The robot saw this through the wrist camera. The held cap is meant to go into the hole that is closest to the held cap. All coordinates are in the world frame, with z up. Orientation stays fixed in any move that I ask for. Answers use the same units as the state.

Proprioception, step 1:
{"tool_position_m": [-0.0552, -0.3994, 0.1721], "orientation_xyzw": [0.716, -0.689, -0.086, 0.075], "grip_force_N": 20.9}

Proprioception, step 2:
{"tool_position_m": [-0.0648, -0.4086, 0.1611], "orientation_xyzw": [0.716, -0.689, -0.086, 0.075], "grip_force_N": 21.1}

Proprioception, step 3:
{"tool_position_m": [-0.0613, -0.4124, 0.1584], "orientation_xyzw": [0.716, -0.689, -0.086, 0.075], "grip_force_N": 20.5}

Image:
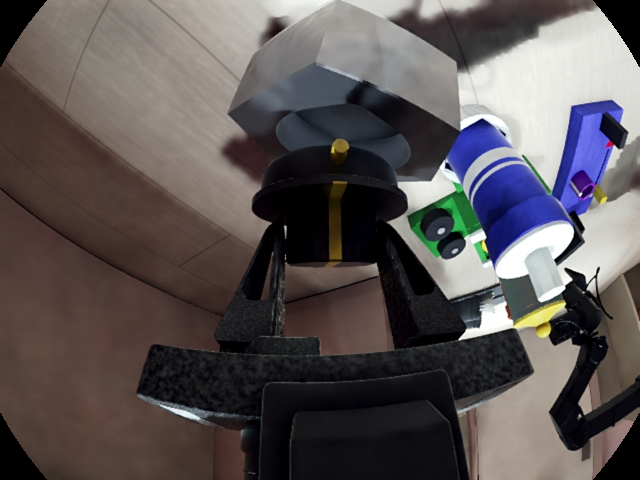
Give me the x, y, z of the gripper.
[-0.0613, -0.4124, 0.1584]
